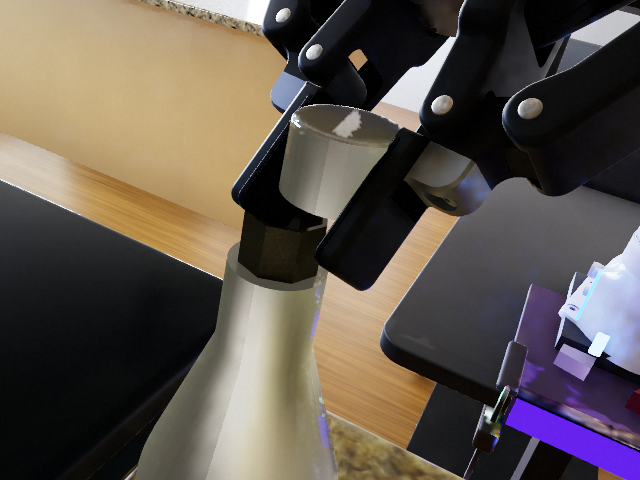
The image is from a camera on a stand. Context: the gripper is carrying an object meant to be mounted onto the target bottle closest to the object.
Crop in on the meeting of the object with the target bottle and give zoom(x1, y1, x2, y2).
zoom(180, 70, 440, 330)
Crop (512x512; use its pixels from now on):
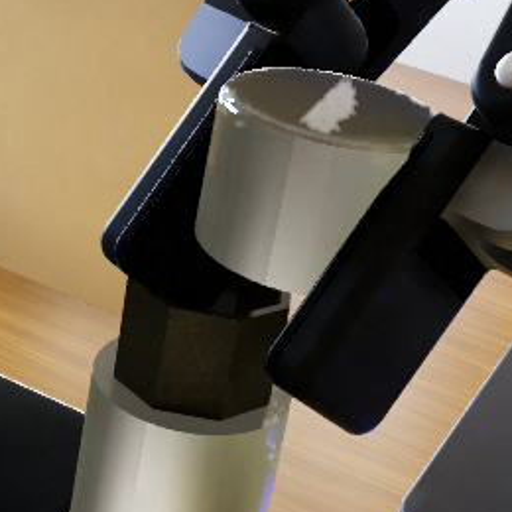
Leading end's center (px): [308, 244]
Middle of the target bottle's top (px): [212, 277]
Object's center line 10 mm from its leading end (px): [323, 175]
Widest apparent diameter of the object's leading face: 229 px
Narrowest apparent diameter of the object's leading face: 92 px
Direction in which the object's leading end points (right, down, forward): [-0.18, 0.86, 0.48]
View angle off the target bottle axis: 64 deg
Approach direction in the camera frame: [-0.19, 0.86, 0.47]
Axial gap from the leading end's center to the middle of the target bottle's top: 12.0 mm
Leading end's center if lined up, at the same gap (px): [225, 202]
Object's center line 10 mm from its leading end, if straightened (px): [323, 175]
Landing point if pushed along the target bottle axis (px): [290, 322]
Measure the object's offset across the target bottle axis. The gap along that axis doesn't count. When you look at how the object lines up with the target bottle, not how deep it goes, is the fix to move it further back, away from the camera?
Yes
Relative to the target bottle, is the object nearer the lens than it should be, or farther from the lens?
Nearer
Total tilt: 1 deg
